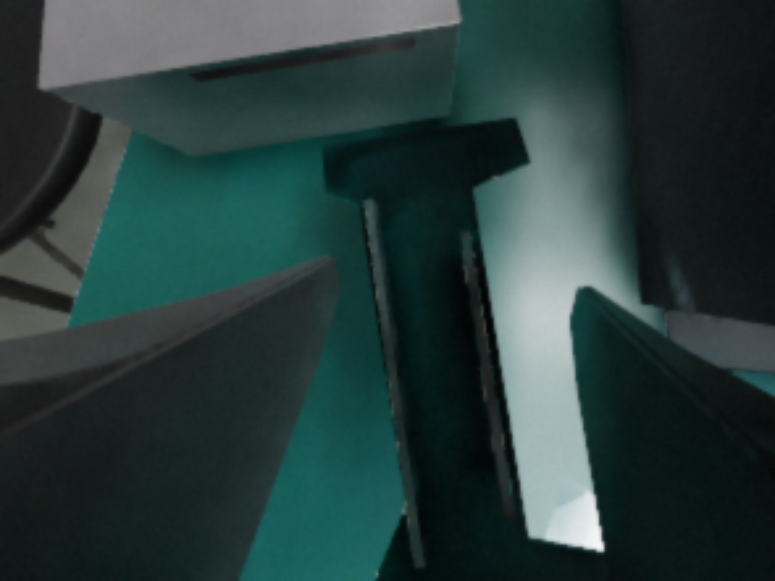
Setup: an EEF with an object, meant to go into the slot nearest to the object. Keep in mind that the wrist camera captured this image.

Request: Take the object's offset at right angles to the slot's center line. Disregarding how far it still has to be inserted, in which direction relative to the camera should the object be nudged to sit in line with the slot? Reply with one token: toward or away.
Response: toward
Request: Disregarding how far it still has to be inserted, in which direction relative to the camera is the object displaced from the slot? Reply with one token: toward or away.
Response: away
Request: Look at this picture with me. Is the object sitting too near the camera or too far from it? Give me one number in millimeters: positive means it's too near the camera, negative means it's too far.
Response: -10.3 mm
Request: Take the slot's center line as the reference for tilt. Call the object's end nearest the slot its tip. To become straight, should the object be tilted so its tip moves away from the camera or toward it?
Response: It should be tilted so its tip moves toward the camera.
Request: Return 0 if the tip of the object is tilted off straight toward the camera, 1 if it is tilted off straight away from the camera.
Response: 1
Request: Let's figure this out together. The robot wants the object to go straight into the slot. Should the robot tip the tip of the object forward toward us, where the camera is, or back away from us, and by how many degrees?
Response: Forward toward us, 6 degrees.
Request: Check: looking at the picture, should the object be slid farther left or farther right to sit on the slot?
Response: Farther left
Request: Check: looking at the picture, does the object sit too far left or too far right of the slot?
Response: Too far right
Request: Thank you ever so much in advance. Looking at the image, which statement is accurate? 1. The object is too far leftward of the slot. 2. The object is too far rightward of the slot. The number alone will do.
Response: 2
